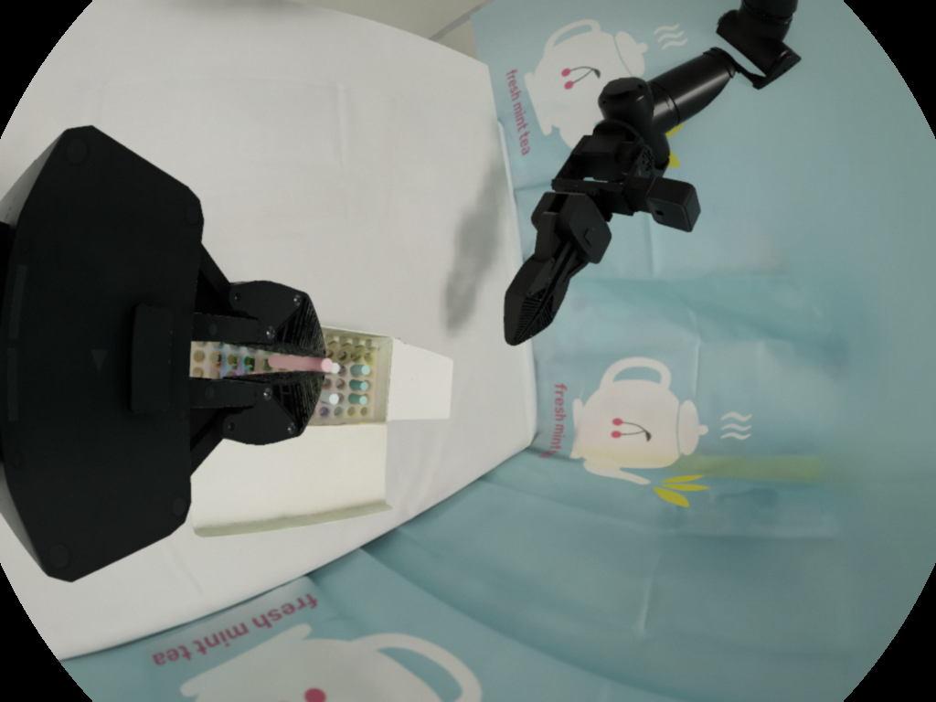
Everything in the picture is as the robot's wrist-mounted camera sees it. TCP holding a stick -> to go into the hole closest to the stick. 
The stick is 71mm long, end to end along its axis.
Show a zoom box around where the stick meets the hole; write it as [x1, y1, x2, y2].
[220, 310, 320, 410]
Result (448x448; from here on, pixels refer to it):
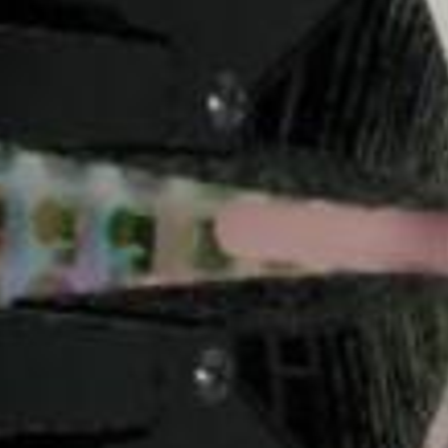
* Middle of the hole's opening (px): (206, 237)

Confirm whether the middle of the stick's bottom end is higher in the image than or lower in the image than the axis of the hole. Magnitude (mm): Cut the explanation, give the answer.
Higher, 2 mm

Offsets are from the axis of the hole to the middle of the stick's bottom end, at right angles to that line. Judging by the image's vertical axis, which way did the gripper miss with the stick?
Up

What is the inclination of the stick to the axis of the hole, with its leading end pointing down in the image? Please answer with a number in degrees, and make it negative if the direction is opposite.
0
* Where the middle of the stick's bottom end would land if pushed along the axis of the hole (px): (193, 225)
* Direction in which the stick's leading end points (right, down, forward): [-0.84, -0.01, 0.55]

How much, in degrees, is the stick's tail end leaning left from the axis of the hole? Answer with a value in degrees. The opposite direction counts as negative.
-9

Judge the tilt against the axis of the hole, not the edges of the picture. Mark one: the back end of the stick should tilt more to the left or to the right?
left

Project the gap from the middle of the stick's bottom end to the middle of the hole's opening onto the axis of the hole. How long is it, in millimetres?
Unclear from nearly end-on: about 24 to 53 mm. A side view would settle it.

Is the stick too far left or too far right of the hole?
left

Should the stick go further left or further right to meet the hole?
right
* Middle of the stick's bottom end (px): (238, 229)
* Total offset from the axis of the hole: 3 mm
